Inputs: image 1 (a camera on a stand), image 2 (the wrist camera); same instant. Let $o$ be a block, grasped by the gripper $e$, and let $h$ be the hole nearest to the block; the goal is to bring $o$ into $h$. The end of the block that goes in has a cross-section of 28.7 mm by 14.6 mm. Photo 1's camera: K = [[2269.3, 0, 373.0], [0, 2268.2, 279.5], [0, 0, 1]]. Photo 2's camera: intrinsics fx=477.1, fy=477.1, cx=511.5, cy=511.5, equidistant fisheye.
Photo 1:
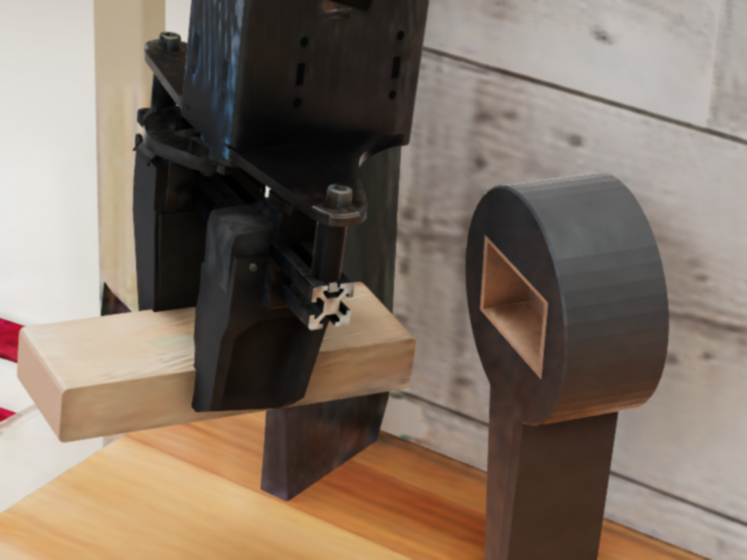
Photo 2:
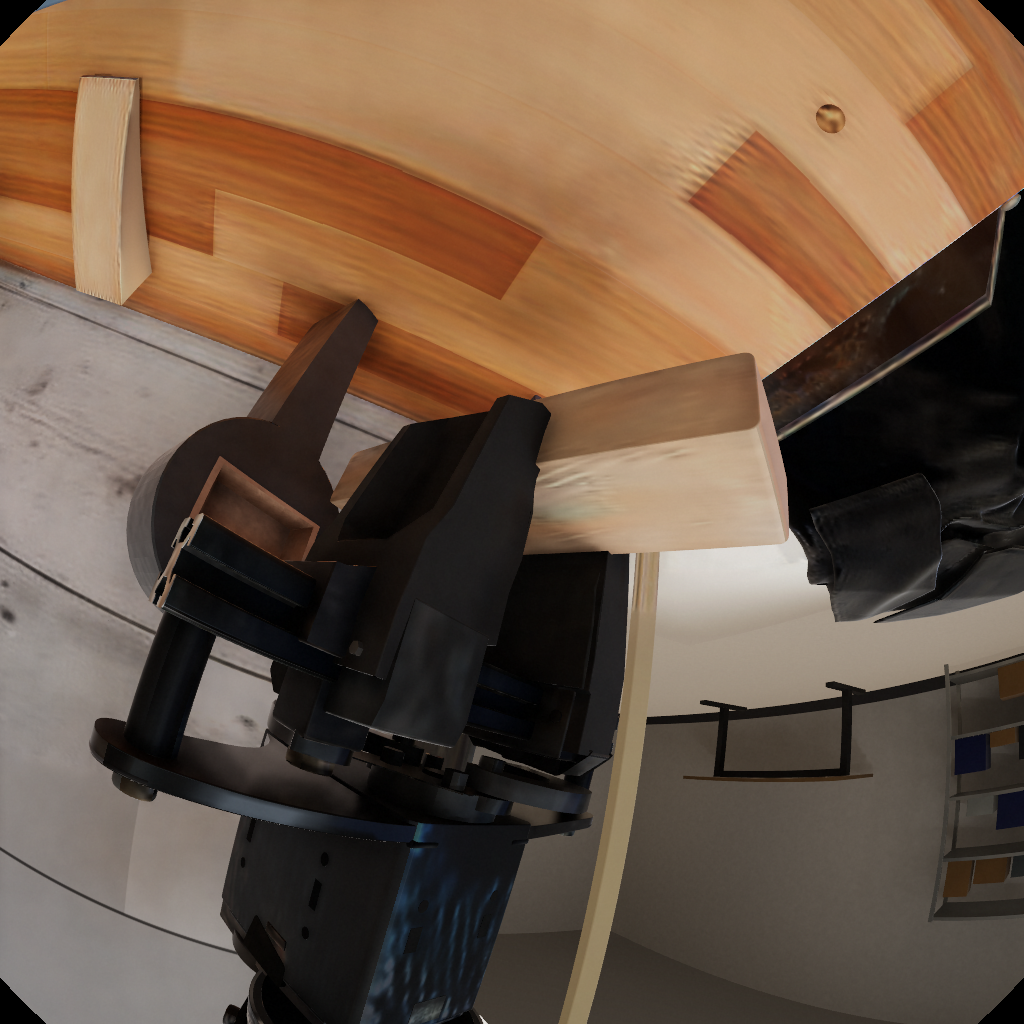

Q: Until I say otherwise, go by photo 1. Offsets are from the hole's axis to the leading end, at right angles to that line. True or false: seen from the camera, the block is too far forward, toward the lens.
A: False
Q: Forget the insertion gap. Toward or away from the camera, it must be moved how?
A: Toward the camera
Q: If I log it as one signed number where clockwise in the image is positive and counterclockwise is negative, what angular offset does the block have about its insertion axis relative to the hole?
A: 2°
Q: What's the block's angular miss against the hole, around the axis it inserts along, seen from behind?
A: 2 degrees clockwise
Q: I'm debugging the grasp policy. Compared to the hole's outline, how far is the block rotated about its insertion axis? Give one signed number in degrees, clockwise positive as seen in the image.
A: 2°
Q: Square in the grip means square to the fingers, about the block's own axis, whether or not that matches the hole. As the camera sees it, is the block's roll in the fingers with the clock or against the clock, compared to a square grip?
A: with the clock
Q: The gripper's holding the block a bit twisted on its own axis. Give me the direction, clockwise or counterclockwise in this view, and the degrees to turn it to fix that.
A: Counterclockwise, 2°
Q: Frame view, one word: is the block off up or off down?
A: down
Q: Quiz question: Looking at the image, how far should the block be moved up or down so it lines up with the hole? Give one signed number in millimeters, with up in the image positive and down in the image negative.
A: +2 mm
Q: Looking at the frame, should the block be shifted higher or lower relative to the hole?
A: Higher
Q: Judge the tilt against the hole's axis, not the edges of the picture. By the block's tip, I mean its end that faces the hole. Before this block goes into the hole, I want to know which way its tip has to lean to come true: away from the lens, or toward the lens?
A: Toward the lens
